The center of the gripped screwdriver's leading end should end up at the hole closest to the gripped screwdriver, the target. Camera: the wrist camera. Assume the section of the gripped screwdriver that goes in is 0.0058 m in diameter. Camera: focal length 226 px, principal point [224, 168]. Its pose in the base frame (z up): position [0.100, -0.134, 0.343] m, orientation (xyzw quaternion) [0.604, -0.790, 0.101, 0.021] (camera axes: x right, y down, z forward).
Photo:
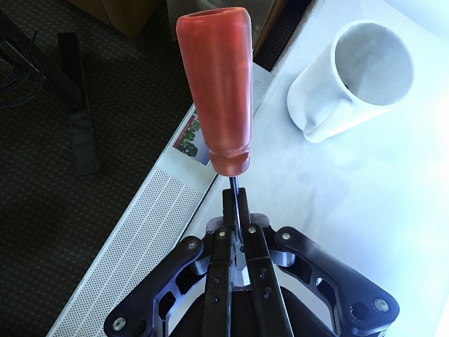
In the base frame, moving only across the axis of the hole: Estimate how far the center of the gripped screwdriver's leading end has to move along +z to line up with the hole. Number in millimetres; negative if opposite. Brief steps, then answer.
Move right ≈ 2.0 mm, along [-0.11, -0.97, 0.20]
Move to the far side ≈ -2.2 mm, along [0.47, -0.23, -0.85]
z: 2.0 × 0.2 + -2.2 × -0.85 = 2.3 mm
So: +2.3
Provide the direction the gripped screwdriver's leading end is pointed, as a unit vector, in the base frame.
[-0.72, -0.04, -0.69]
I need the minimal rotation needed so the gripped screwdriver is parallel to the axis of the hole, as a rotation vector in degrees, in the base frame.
[1, 15, -2]
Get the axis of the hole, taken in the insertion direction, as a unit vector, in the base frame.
[-0.88, 0.00, -0.48]
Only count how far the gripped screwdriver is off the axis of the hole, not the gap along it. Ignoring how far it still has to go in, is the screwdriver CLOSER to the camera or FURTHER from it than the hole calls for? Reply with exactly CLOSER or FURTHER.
FURTHER
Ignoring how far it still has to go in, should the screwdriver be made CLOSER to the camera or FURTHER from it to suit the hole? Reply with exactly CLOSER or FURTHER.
CLOSER
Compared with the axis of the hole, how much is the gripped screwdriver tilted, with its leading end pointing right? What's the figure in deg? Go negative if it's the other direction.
-1
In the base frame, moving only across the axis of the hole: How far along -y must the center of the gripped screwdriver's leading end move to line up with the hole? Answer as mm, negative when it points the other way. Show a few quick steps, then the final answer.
Move right ≈ 2.0 mm, along [-0.11, -0.97, 0.20]
Move to the far side ≈ -2.2 mm, along [0.47, -0.23, -0.85]
y: 2.0 × -0.97 + -2.2 × -0.23 = -1.4 mm
So: +1.4
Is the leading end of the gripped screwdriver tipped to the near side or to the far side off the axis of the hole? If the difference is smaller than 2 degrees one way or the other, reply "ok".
Far side
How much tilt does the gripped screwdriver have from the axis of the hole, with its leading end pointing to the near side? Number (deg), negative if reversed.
-15
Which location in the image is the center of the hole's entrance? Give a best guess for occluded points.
[245, 248]
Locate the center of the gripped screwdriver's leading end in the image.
[242, 243]
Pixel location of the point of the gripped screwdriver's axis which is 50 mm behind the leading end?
[237, 206]
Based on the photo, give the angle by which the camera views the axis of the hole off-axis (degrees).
47 degrees
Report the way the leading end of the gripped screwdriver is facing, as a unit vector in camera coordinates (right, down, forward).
[0.13, 0.77, 0.62]
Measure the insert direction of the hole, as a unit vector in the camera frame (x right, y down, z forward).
[0.16, 0.91, 0.39]
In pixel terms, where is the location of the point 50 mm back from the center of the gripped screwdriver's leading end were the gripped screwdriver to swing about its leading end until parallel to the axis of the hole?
[234, 195]
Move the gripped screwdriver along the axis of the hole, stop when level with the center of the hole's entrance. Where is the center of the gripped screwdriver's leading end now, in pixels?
[242, 247]
